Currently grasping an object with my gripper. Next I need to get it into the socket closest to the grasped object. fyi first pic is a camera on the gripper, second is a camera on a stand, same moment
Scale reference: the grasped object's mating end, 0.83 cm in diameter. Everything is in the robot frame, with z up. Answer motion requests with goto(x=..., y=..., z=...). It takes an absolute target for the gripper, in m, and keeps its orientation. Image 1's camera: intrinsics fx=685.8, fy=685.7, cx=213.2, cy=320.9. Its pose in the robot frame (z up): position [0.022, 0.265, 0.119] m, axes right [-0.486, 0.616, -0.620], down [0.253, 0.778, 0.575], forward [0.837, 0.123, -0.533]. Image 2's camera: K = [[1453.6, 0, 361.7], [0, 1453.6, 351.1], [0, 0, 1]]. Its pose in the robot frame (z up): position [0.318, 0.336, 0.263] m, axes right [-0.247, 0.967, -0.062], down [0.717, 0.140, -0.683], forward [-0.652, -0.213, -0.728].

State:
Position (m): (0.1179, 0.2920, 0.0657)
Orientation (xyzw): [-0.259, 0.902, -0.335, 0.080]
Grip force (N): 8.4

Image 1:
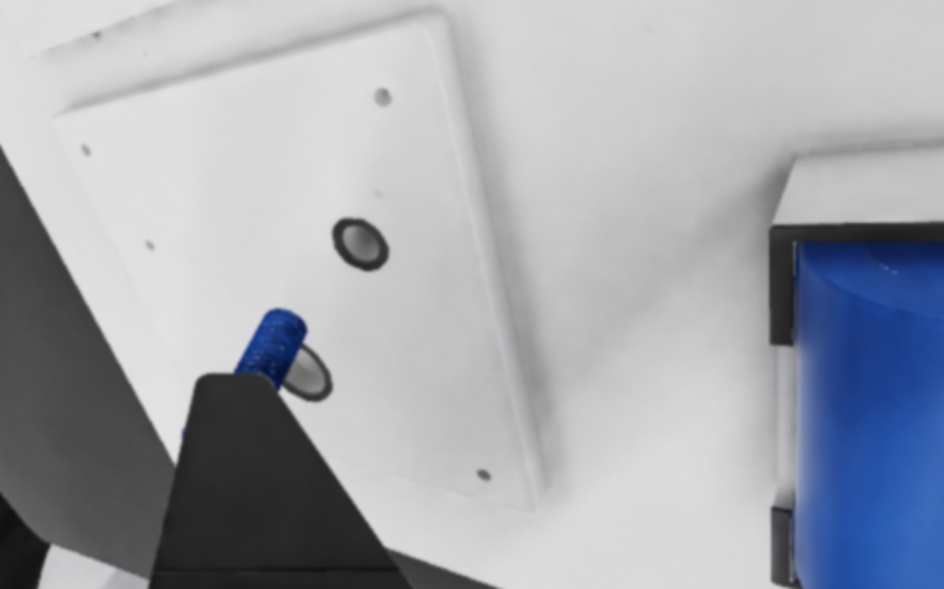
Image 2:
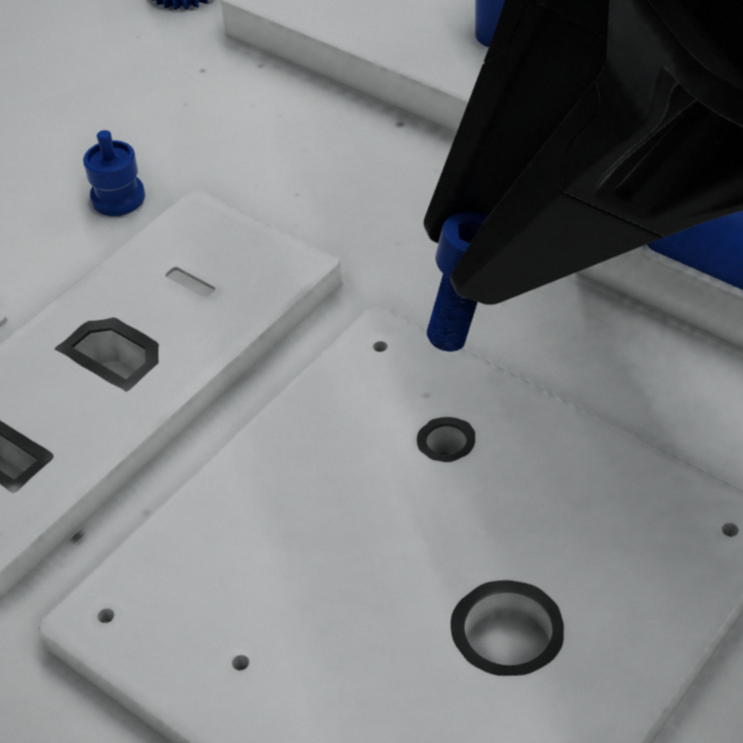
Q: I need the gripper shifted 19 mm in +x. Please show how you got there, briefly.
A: Now at (0.1179, 0.2920, 0.0657)
Move by (0.0190, 0.0000, 0.0000)
x: 0.1179 + 0.0190 = 0.1369
y: 0.2920 + 0.0000 = 0.2920
z: 0.0657 + 0.0000 = 0.0657
=> goto(x=0.1369, y=0.2920, z=0.0657)
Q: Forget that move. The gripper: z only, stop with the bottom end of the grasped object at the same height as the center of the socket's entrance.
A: goto(x=0.1179, y=0.2920, z=0.0365)
